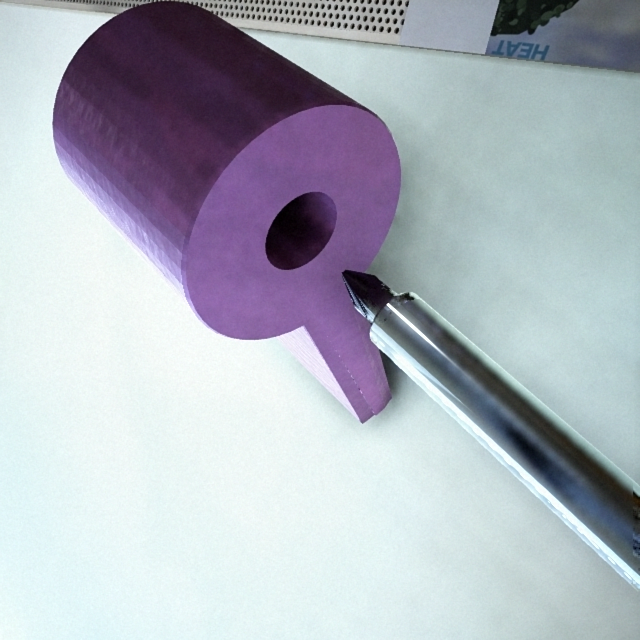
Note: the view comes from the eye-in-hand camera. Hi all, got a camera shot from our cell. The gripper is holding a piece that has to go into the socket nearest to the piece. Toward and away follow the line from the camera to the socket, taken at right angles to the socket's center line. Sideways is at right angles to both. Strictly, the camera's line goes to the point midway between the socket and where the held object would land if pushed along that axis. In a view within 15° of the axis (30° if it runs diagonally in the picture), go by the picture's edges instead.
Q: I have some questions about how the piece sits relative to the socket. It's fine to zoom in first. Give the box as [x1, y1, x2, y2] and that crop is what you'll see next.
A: [240, 140, 520, 420]
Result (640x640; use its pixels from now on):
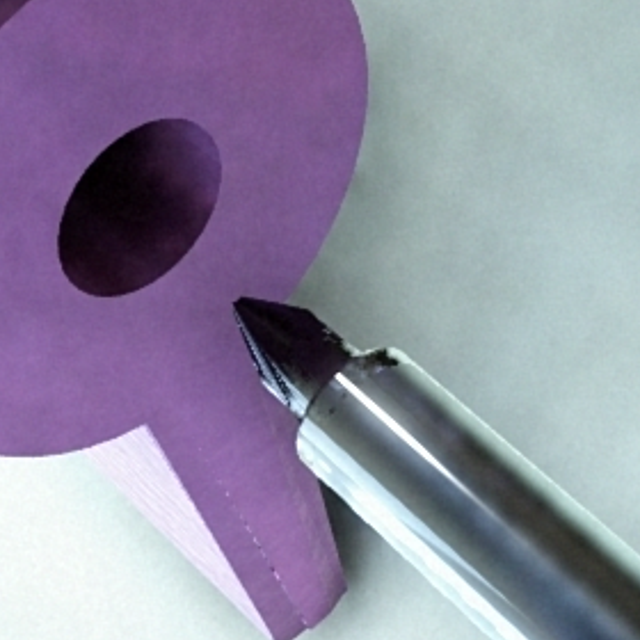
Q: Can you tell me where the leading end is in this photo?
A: [237, 303]
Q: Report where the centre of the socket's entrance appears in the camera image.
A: [141, 210]
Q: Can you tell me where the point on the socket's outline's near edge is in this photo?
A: [88, 165]
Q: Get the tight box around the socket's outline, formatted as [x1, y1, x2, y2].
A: [58, 118, 221, 297]
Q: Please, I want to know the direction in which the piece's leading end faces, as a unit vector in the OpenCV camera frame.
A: [-0.62, -0.60, 0.50]
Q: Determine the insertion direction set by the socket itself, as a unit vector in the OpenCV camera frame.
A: [-0.61, -0.56, 0.57]
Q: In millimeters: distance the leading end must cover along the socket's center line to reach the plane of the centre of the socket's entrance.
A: 6.0 mm
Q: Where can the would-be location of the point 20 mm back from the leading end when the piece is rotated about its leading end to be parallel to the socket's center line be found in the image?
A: [443, 474]
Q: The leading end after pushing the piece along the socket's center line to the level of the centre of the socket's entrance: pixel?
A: [183, 258]
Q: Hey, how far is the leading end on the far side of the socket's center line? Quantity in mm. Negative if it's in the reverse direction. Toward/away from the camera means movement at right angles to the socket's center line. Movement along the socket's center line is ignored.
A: 6.7
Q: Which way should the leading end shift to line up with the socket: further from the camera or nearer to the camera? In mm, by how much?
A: nearer, 6.7 mm
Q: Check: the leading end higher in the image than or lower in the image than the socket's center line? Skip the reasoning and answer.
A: lower
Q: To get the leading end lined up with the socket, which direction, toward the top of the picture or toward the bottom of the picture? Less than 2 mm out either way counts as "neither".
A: neither
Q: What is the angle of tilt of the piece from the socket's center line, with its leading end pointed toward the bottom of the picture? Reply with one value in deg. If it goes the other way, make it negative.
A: -2
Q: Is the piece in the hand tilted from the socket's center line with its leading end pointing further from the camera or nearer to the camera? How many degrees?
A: nearer, 5°
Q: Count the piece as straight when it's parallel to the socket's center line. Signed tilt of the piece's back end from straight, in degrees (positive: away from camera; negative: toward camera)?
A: +5°
